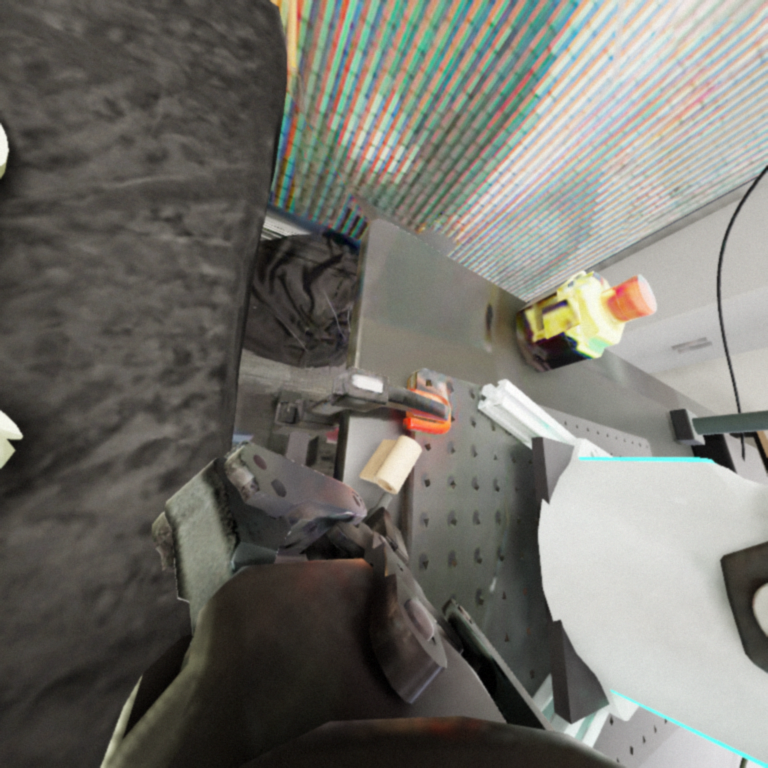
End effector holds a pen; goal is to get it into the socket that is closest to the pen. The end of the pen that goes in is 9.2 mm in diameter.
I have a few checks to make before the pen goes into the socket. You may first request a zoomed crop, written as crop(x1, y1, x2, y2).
crop(340, 430, 440, 530)
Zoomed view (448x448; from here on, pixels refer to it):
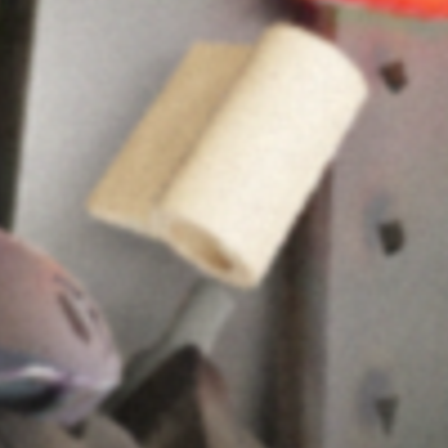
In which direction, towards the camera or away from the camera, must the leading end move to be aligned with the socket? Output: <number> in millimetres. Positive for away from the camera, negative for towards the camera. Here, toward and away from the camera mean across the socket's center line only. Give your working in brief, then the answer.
Leading end at (213, 292), socket at (201, 248)
Gap along the axis ≈ 4.3 mm
Pushed straight in, it lands at (230, 263)
Its miss has a component of 3.6 px towards the camera
Scale that way ≈ 2.05 px/mm
Offset = 3.6 / 2.05 = 1.8 mm
So: 1.8
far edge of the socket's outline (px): (196, 257)
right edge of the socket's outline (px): (232, 269)
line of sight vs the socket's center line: 75 degrees
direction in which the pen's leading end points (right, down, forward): [0.50, -0.61, 0.61]
